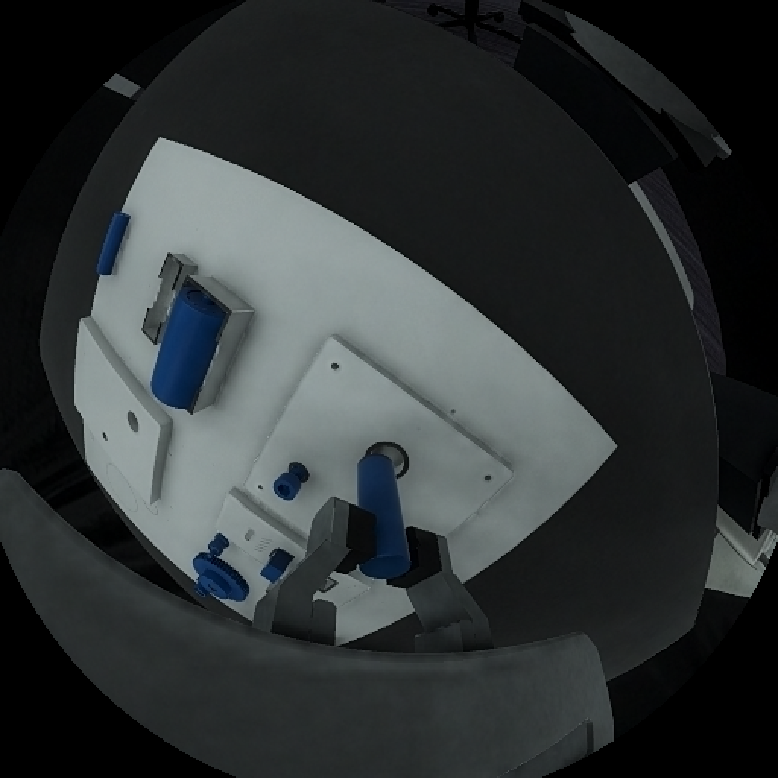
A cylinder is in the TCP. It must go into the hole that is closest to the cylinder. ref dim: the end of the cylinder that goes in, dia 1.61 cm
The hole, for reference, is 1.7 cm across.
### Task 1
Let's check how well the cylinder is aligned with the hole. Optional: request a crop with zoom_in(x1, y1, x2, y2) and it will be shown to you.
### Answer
zoom_in(250, 400, 450, 600)
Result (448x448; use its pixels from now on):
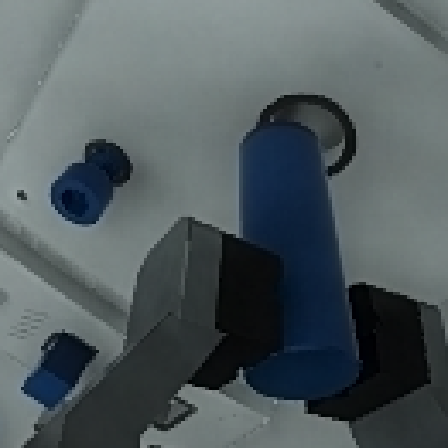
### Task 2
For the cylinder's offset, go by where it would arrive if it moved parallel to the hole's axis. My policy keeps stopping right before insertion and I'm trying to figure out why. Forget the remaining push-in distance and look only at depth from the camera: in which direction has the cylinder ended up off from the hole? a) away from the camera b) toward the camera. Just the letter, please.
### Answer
b
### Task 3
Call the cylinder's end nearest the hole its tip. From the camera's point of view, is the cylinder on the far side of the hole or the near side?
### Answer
The near side
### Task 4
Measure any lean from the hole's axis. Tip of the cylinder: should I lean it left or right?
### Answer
Right.
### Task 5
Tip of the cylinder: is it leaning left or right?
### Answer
Left.
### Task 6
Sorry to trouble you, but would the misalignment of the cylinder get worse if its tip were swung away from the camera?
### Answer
No
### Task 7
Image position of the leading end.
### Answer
(280, 150)
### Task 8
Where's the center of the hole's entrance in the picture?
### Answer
(305, 138)
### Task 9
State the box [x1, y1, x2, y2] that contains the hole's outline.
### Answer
[266, 103, 345, 171]
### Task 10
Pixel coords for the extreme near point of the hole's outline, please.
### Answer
(316, 105)
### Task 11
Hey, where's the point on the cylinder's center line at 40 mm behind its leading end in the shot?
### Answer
(294, 322)
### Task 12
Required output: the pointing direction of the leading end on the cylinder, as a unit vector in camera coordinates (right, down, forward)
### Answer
[-0.09, -0.43, 0.90]
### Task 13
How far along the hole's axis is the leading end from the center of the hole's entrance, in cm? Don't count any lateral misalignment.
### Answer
1.41 cm
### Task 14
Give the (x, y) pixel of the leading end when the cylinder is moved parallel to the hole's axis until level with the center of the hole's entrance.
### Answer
(292, 117)
